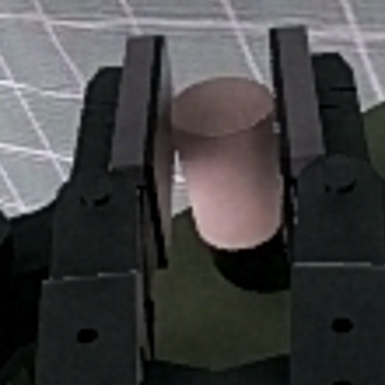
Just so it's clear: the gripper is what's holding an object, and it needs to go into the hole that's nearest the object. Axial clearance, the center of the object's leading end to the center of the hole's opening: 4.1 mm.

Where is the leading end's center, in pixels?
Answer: x=239, y=223

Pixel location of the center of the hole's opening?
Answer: x=269, y=244

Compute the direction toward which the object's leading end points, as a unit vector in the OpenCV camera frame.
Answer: [0.16, 0.89, 0.44]

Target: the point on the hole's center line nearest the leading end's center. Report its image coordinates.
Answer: x=267, y=230

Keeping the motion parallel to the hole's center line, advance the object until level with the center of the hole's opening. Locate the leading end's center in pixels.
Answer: x=241, y=237

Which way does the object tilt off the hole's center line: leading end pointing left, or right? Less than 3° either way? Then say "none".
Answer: none

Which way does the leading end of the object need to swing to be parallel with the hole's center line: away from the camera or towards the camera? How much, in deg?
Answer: 10° away

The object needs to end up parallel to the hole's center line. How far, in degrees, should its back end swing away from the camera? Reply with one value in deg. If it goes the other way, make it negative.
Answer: -10

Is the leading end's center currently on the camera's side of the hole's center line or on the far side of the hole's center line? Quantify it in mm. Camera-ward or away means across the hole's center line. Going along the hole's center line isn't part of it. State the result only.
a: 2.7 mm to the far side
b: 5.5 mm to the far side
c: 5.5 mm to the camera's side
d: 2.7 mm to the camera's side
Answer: a

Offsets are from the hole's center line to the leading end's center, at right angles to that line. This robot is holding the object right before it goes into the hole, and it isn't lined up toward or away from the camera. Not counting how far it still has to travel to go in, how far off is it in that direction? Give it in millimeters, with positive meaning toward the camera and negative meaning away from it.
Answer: -2.7 mm

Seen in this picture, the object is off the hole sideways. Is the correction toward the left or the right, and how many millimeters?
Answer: Toward the right, 4.9 mm

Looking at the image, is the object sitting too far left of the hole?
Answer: Yes
